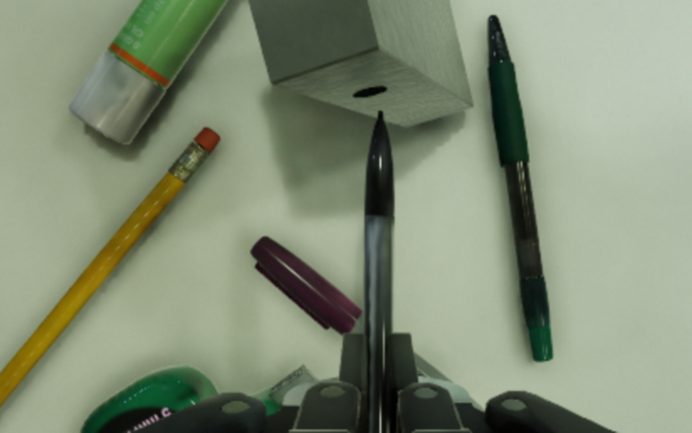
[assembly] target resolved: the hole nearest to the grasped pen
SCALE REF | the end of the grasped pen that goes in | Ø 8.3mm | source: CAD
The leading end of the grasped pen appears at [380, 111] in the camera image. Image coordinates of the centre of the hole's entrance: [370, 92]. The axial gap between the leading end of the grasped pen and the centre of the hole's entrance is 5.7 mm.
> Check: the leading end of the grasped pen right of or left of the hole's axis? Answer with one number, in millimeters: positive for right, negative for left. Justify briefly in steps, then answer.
Leading end at [380, 111], hole at [370, 92]
Gap along the axis ≈ 5.7 mm
Pushed straight in, it lands at [375, 90]
Its miss has a component of 5.7 px right
Scale that way ≈ 3.67 px/mm
Offset = 5.7 / 3.67 = 1.6 mm
Final answer: +1.6

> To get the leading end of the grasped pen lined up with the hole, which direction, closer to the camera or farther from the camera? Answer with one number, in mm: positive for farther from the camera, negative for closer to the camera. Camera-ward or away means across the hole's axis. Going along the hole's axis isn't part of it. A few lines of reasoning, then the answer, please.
Leading end at [380, 111], hole at [370, 92]
Gap along the axis ≈ 5.7 mm
Pushed straight in, it lands at [375, 90]
Its miss has a component of 0.4 px closer to the camera
Scale that way ≈ 0.92 px/mm
Offset = 0.4 / 0.92 = 0.4 mm
Final answer: +0.4

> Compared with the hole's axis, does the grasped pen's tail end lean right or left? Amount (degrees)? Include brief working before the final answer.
Leading end at [380, 111]
50 mm back along its center line: [378, 292]
If it were straight, that would be at [424, 287]
The difference has a component of 46.3 px left
At about 3.55 px/mm, that's 46.3 / 3.55 = 13.0 mm
Its tail end leans asin(13.0 / 50) = 15° that way, so its leading end points right
Final answer: Left, 15°

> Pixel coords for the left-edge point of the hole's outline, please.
[352, 96]

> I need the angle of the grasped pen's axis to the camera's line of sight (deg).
79°

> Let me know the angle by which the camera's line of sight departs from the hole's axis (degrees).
76°

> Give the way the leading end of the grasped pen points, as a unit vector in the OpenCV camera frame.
[0.03, -0.99, -0.10]

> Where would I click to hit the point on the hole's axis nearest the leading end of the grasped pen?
[375, 112]
